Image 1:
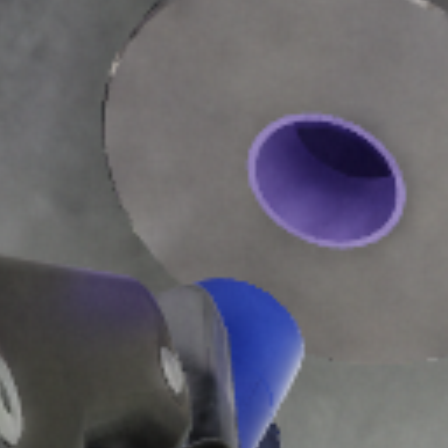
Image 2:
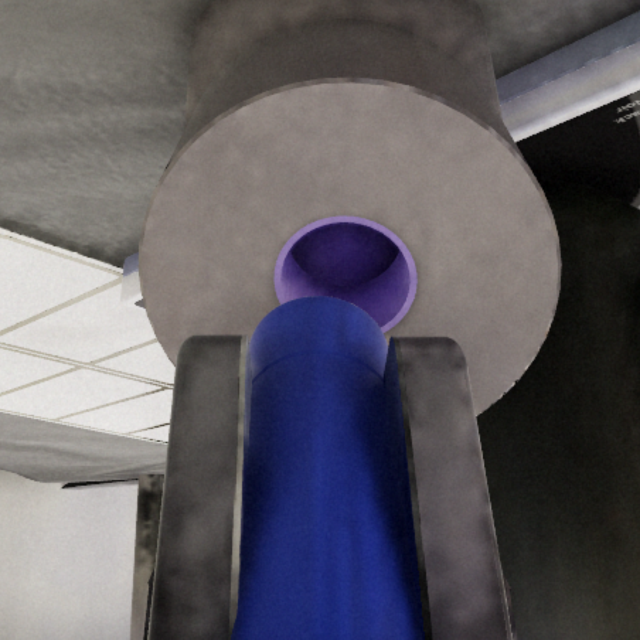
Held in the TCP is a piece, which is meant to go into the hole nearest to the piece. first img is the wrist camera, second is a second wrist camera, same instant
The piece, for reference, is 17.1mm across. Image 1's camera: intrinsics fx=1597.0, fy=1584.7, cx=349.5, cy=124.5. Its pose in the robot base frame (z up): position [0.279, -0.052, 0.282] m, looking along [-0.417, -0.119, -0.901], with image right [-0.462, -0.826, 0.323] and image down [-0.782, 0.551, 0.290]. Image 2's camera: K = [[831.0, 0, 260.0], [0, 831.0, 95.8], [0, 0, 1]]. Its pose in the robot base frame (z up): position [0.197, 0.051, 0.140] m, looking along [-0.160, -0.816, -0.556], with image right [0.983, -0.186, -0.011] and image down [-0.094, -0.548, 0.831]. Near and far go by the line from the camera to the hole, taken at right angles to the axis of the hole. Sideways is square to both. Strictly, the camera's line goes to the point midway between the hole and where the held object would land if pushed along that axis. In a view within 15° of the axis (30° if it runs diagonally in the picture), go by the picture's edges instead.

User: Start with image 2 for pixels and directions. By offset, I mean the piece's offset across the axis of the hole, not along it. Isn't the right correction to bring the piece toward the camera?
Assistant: No
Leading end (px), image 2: x=318, y=356
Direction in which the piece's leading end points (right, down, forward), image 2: [0.06, -0.30, 0.95]
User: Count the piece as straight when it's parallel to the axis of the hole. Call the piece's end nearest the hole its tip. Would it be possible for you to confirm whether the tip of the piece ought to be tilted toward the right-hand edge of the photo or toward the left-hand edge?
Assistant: It ought to be tilted toward the right-hand edge.
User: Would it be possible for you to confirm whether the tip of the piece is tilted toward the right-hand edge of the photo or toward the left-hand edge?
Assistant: It is tilted toward the left-hand edge.
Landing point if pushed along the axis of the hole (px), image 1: x=303, y=208
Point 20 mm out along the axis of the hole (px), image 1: x=277, y=274
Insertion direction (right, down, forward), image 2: [0.08, -0.30, 0.95]
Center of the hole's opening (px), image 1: x=325, y=182
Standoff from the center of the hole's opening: 26 mm
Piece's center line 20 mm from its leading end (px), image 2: x=320, y=477
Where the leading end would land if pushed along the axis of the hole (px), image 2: x=321, y=252
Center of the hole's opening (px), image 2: x=345, y=280
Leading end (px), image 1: x=237, y=333
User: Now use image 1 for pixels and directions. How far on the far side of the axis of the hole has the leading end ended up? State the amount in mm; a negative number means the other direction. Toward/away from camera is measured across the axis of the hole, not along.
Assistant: 6
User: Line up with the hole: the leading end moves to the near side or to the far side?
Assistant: Near side
